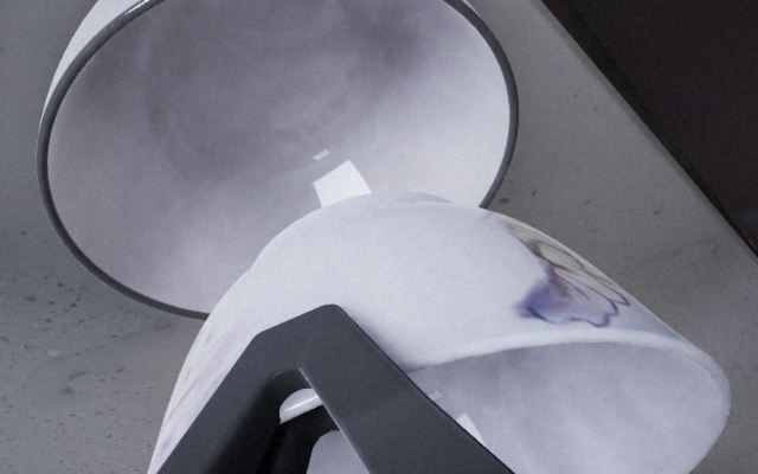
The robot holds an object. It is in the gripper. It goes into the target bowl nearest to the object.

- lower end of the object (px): [366, 277]
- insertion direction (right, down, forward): [-0.25, -0.73, 0.64]
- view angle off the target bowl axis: 44.2°
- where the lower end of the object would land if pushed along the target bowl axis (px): [348, 219]
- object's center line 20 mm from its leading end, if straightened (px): [388, 346]
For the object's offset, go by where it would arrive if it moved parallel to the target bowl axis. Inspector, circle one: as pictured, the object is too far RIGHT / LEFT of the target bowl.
Right
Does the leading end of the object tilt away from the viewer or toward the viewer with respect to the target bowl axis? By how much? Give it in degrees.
toward, 0.8°
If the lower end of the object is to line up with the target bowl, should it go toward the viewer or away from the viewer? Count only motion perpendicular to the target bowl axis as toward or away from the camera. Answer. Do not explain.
toward
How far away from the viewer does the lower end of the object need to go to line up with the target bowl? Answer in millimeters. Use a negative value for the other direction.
-18.9
